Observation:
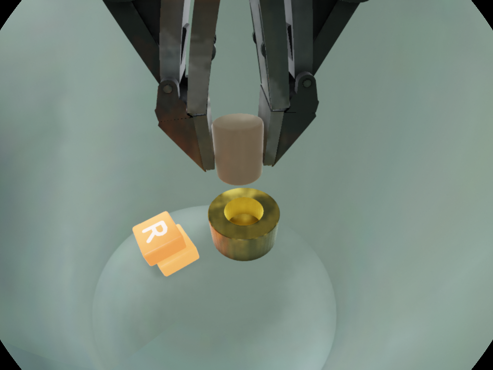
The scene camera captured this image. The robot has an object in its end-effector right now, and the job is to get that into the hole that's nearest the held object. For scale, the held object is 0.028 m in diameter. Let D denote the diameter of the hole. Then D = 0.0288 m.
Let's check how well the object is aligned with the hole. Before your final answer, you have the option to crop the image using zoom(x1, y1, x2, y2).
zoom(130, 60, 310, 240)
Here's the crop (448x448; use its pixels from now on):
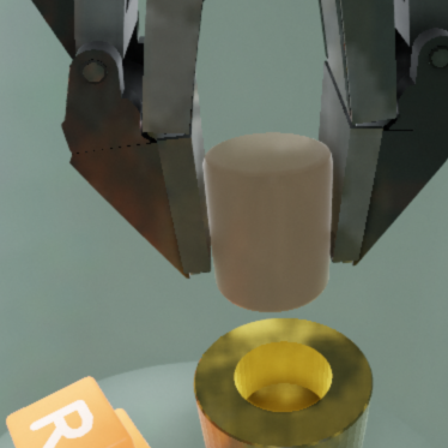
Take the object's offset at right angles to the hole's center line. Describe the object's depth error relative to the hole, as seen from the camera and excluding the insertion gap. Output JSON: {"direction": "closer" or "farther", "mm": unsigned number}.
{"direction": "closer", "mm": 1.3}
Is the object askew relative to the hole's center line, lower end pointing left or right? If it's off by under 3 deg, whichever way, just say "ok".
ok
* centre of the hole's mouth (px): [283, 374]
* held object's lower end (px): [272, 280]
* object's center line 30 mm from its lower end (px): [268, 166]
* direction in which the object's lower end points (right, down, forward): [0.01, 0.78, 0.62]
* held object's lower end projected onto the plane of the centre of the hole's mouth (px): [275, 377]
